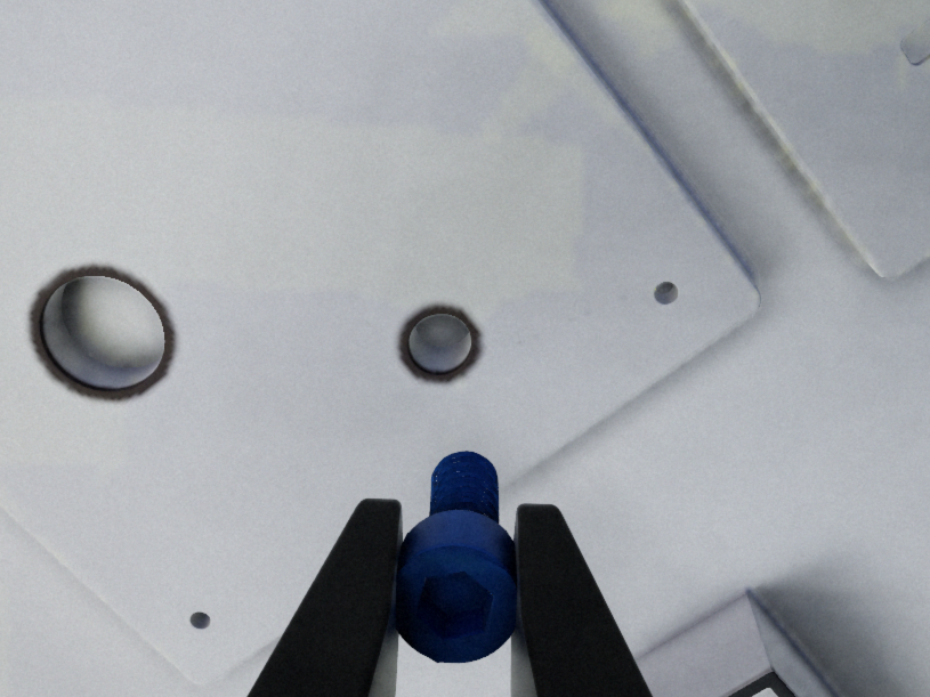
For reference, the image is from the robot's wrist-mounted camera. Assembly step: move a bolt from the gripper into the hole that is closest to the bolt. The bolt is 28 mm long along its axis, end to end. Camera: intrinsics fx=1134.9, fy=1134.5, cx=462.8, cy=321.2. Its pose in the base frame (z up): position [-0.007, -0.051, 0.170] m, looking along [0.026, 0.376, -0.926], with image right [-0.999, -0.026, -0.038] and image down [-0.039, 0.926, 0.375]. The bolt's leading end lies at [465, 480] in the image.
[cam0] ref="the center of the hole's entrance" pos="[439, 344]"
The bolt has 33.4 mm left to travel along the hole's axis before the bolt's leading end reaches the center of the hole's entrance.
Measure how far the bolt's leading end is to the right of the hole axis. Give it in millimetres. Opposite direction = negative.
5.1
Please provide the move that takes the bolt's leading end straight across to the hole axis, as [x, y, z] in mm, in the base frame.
[4.9, -2.7, 0.0]
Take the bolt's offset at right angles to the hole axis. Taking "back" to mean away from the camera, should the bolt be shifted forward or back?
forward
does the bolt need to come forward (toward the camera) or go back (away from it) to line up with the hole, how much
forward, 2.4 mm
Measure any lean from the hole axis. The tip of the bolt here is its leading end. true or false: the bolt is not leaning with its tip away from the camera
false
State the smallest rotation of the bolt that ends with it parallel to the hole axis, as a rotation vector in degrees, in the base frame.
[-5, 0, 0]
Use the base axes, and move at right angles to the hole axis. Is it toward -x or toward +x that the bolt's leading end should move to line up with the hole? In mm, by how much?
4.9 mm +x
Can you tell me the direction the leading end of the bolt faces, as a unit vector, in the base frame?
[0.00, 0.09, -1.00]
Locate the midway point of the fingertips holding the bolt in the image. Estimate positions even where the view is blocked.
[445, 530]
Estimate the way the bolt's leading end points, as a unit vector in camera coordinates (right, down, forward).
[0.03, -0.29, 0.96]
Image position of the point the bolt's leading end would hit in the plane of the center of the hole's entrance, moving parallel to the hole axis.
[473, 363]
